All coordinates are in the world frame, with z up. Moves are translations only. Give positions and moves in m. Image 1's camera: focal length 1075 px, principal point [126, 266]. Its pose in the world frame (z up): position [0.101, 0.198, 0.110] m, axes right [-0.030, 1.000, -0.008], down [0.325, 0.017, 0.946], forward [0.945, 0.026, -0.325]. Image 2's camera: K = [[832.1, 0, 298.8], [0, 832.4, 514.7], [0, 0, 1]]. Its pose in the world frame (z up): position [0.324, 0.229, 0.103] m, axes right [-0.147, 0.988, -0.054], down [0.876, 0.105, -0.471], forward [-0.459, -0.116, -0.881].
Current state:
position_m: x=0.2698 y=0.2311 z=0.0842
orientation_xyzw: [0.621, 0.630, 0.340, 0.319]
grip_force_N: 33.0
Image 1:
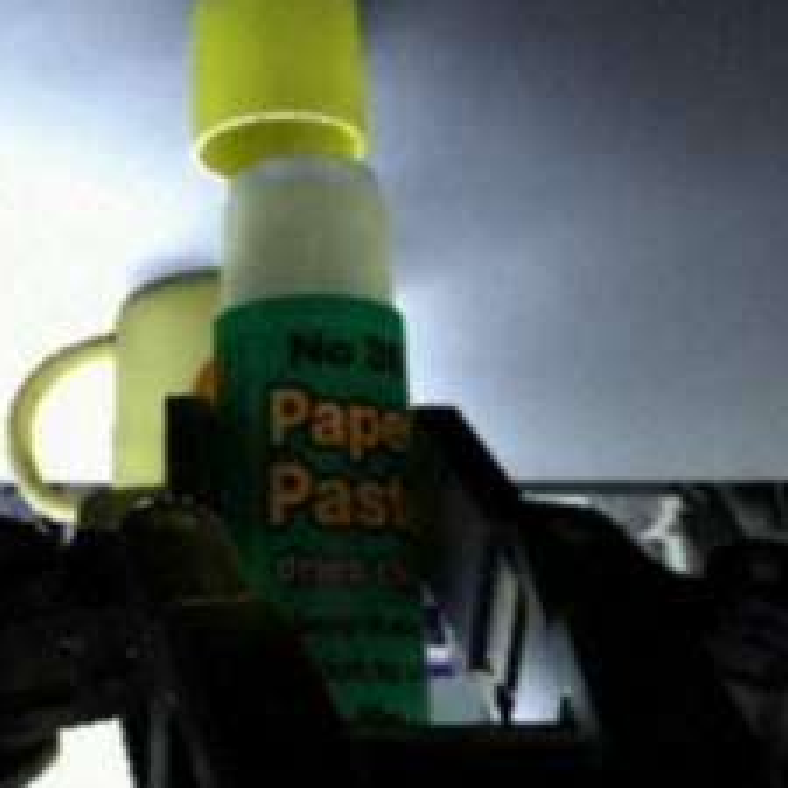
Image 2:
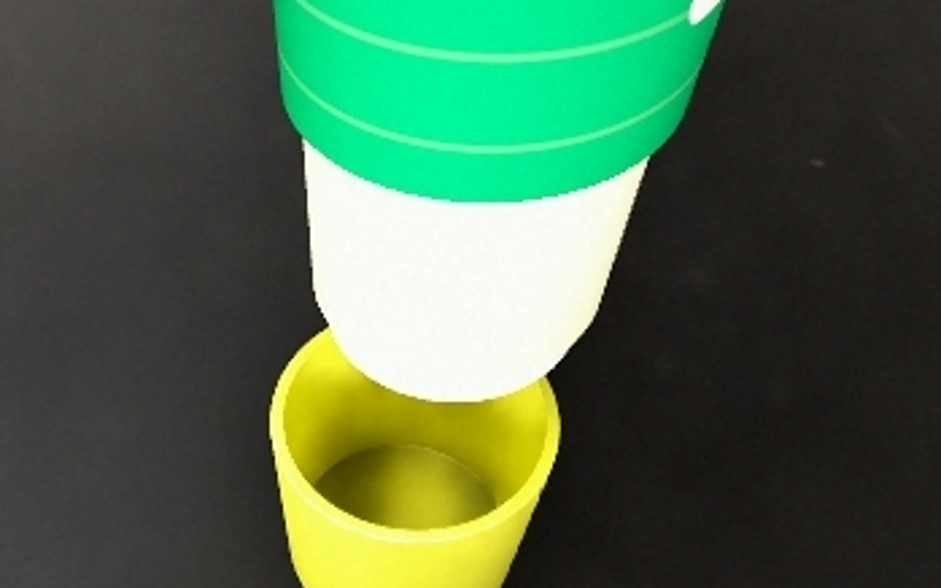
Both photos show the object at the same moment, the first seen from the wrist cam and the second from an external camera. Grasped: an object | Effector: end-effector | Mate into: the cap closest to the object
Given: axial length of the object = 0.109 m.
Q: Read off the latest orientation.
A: [0.621, 0.630, 0.340, 0.319]
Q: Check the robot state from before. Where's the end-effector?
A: x=0.2698 y=0.2311 z=0.0842
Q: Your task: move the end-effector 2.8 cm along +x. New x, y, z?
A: x=0.2978 y=0.2311 z=0.0842
